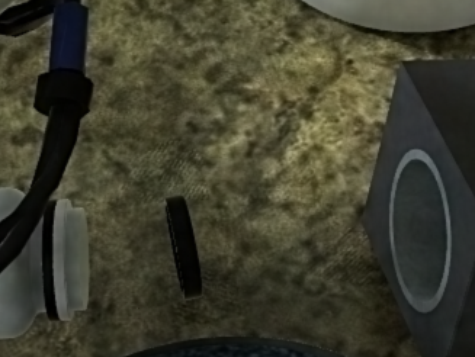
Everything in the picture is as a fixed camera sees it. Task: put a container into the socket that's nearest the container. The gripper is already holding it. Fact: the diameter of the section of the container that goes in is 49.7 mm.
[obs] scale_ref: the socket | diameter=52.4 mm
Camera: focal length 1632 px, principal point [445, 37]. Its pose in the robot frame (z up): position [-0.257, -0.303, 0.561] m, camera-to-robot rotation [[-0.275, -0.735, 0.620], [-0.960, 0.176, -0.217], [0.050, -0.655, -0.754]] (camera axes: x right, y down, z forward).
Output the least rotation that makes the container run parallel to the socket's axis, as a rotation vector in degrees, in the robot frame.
[13, -2, 10]
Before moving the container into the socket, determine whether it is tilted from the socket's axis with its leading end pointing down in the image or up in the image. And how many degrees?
1° down
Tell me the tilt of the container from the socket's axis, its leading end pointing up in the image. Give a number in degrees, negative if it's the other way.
-1
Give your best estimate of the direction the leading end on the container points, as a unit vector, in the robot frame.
[-0.17, -0.99, -0.02]
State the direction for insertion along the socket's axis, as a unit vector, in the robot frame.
[0.00, -0.97, -0.24]
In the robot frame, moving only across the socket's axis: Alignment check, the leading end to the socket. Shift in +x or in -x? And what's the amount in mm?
2.8 mm +x
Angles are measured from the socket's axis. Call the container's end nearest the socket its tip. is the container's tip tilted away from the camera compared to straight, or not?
no
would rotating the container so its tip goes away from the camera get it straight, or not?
yes
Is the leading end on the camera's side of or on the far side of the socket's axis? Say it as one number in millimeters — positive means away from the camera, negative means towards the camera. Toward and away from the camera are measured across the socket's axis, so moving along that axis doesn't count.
-1.4
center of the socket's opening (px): [418, 230]
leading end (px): [84, 258]
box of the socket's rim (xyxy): [392, 159, 447, 302]
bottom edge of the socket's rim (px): [423, 302]
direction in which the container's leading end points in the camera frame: [0.99, -0.04, 0.12]
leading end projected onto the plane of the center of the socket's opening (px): [420, 236]
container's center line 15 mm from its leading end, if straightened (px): [38, 261]
